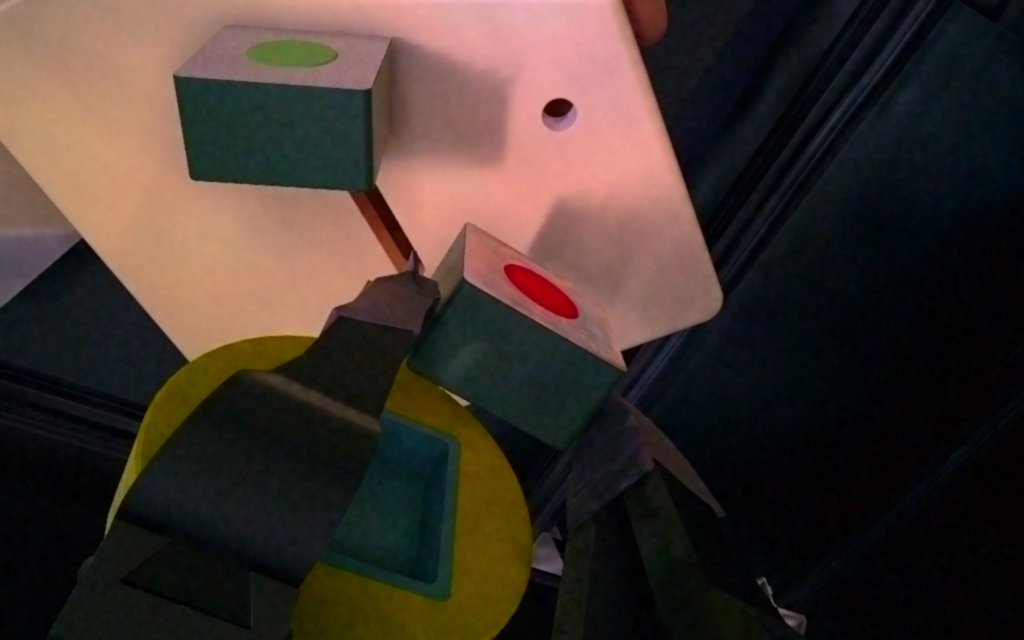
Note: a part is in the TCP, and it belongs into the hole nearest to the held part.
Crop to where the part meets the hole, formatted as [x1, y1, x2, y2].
[170, 130, 680, 640]
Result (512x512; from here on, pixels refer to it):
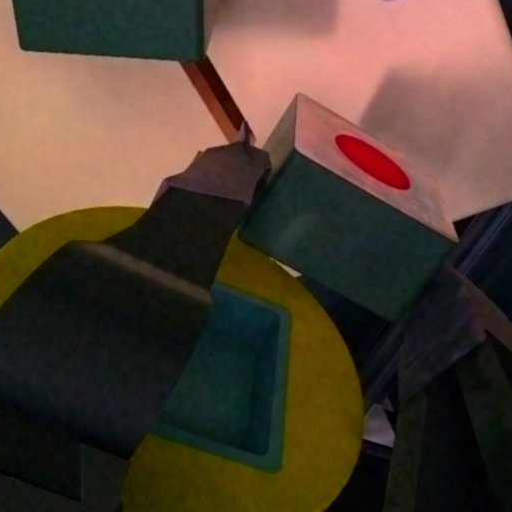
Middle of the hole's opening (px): (187, 347)
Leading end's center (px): (317, 241)
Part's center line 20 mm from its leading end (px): (369, 166)
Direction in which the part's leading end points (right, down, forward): [-0.54, 0.78, 0.32]
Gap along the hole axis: 22.8 mm
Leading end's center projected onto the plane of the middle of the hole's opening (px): (271, 311)

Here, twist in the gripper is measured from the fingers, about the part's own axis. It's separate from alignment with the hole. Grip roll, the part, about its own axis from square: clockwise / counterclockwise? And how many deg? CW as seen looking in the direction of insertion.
Clockwise, 2 degrees

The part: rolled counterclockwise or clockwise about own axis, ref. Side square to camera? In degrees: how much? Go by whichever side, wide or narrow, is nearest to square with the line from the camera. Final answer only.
Counterclockwise, 16 degrees

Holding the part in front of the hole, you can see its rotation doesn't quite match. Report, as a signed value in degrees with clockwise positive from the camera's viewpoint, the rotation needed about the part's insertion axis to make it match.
-4 degrees

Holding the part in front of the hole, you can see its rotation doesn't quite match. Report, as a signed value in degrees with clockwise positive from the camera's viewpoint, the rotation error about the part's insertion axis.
+4 degrees

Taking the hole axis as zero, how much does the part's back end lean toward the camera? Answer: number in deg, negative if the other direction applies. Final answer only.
-11

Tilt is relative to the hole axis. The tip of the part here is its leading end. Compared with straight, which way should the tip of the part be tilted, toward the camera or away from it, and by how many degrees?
Away from the camera, 11°

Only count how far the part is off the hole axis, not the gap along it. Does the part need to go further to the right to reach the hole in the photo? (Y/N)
N

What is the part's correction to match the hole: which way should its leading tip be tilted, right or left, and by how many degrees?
Right, 2 degrees

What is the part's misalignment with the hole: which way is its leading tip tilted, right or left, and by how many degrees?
Left, 2 degrees

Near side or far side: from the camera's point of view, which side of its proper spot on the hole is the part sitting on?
Far side

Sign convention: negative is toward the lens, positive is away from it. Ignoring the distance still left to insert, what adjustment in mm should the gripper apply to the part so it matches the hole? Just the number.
-23.3
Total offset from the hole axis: 25.8 mm
